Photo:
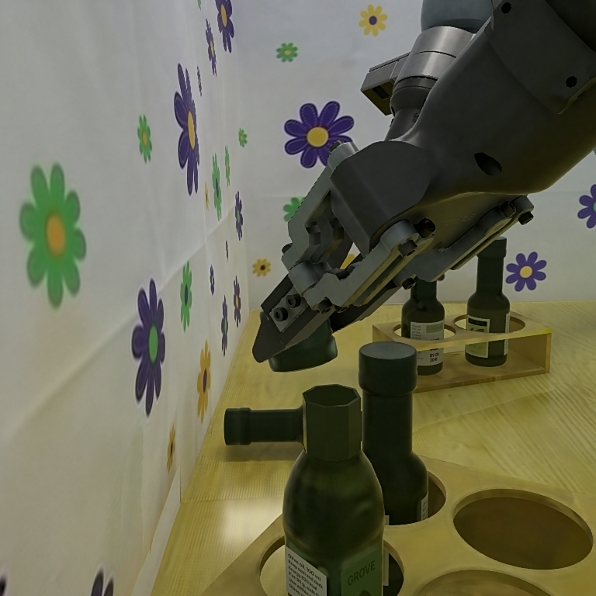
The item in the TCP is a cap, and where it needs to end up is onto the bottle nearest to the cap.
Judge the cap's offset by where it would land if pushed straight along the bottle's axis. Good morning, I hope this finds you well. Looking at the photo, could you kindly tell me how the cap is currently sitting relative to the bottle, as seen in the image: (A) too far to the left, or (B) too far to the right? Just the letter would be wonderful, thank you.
A
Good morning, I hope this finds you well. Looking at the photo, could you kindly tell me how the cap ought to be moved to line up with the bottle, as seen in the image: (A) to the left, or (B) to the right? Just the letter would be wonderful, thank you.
B
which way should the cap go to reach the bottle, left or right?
right
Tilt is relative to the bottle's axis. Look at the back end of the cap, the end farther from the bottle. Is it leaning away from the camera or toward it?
Away
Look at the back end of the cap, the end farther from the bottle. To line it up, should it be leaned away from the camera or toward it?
Toward it
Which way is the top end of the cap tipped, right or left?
It's tipped left.
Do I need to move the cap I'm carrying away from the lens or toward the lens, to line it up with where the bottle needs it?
I need to move it toward the lens.
